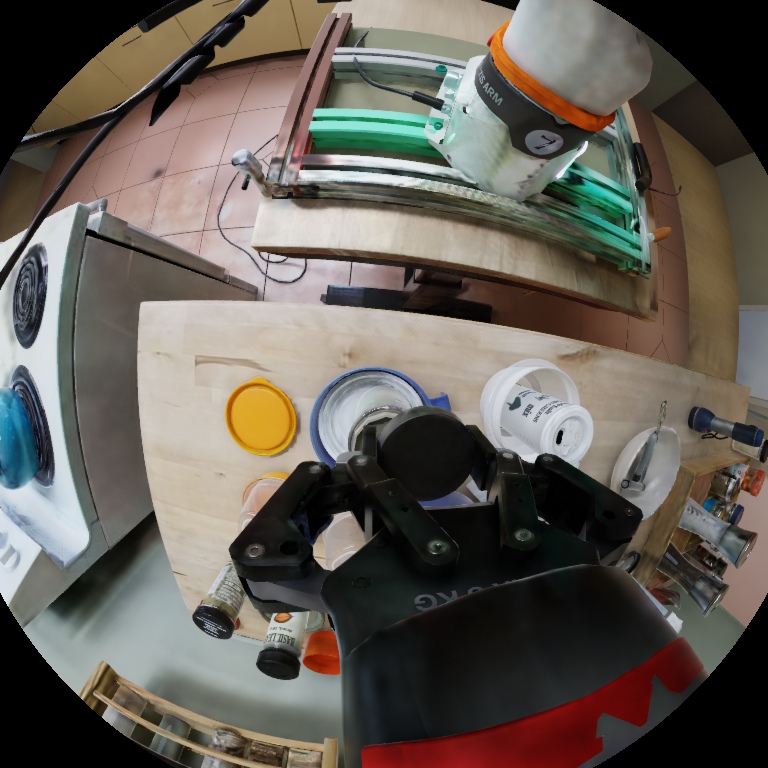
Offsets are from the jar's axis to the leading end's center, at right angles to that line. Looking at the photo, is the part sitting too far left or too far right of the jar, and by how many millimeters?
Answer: Too far right, 19 mm
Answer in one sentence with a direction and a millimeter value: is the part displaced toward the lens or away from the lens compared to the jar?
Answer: It is displaced 2 mm toward the lens.
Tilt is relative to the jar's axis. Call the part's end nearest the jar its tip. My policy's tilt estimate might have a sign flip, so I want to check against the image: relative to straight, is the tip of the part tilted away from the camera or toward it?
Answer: The tip is tilted toward the camera.
